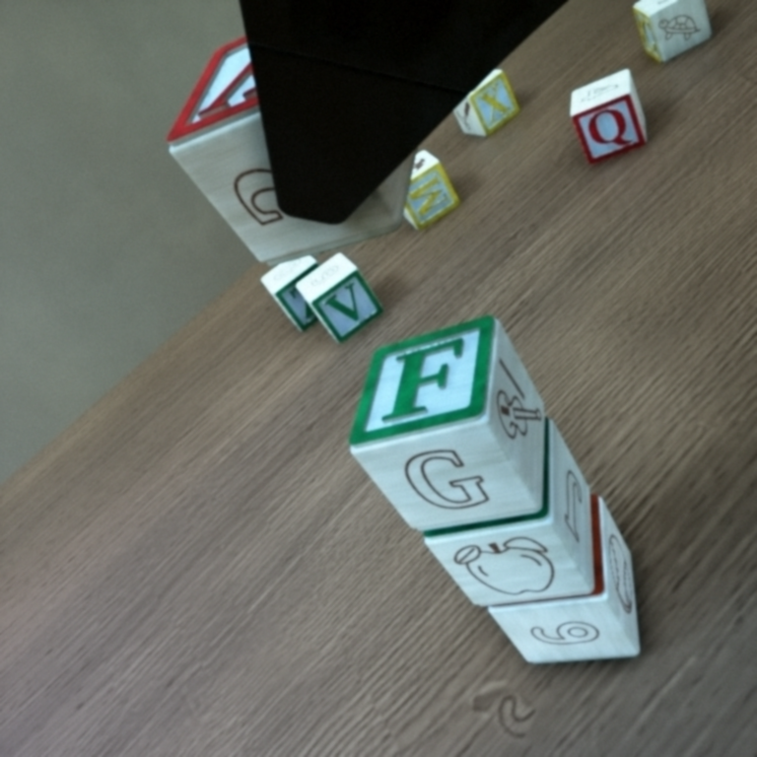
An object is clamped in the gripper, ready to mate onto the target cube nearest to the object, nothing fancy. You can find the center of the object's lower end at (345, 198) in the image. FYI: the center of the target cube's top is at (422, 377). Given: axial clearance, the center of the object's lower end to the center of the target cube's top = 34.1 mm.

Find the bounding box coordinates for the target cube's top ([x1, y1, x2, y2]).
[346, 313, 494, 446]
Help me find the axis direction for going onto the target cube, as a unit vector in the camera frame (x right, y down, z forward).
[0.48, 0.69, 0.54]
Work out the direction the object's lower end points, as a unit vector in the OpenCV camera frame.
[0.46, 0.58, 0.67]
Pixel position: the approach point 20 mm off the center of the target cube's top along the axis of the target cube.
(373, 303)
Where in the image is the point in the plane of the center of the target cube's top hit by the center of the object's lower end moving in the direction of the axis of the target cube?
(424, 327)
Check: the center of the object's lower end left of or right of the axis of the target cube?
right
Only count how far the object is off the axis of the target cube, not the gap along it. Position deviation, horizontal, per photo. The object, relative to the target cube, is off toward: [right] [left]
Right
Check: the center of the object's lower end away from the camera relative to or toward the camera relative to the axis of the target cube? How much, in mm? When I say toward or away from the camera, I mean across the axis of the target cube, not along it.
16.1 mm away
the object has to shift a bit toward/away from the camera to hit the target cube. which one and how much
toward, 16.1 mm
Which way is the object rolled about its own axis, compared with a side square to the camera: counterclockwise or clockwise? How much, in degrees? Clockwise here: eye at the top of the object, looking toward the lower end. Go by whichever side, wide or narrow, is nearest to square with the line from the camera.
31° clockwise
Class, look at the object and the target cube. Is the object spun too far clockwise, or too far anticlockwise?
clockwise
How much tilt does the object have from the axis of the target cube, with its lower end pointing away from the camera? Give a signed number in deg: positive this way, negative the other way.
10
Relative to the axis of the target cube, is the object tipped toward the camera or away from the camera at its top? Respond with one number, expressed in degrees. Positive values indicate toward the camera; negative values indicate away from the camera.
10
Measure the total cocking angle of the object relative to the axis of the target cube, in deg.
10
